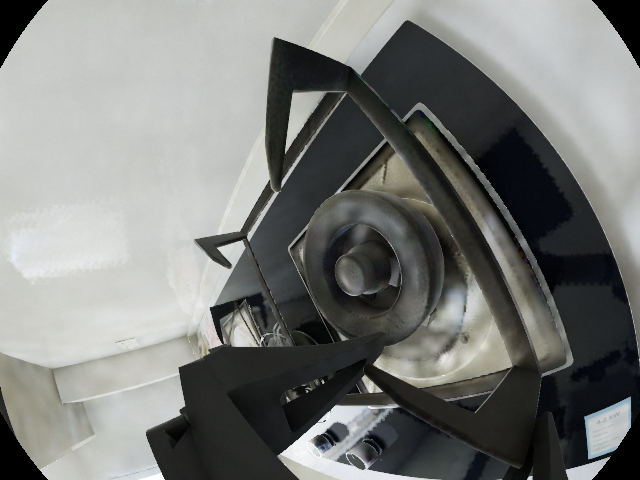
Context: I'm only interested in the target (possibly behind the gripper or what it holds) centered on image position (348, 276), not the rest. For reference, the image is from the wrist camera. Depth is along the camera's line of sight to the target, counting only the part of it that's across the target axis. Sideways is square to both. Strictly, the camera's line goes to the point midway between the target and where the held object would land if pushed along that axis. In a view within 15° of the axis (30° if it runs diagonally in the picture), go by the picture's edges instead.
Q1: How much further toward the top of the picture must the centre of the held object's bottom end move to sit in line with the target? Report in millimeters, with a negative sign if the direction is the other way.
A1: 0.2

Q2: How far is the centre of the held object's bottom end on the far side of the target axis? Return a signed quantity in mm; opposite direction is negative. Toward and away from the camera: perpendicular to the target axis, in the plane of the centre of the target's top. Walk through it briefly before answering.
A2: Leading end at [333, 282], target at [348, 276]
Gap along the axis ≈ 6.3 mm
Pushed straight on, it lands at [339, 279]
Its miss has a component of 9.9 px to the far side
Scale that way ≈ 0.92 px/mm
Offset = 9.9 / 0.92 = 10.8 mm
=> 10.8

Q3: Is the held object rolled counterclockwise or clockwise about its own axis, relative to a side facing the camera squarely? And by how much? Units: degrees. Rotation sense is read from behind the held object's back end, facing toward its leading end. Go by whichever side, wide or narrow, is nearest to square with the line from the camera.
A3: 7° counterclockwise

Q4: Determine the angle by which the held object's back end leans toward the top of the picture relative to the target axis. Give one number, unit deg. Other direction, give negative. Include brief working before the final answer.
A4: Leading end at [333, 282]
50 mm back along its center line: [278, 303]
If it were straight, that would be at [278, 302]
The difference has a component of 1.5 px toward the bottom of the picture
At about 1.57 px/mm, that's 1.5 / 1.57 = 1.0 mm
Its back end leans asin(1.0 / 50) = 1° that way, so its leading end points toward the top of the picture
=> -1
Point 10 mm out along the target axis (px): [339, 279]
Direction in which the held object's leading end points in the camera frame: [0.73, -0.17, 0.67]
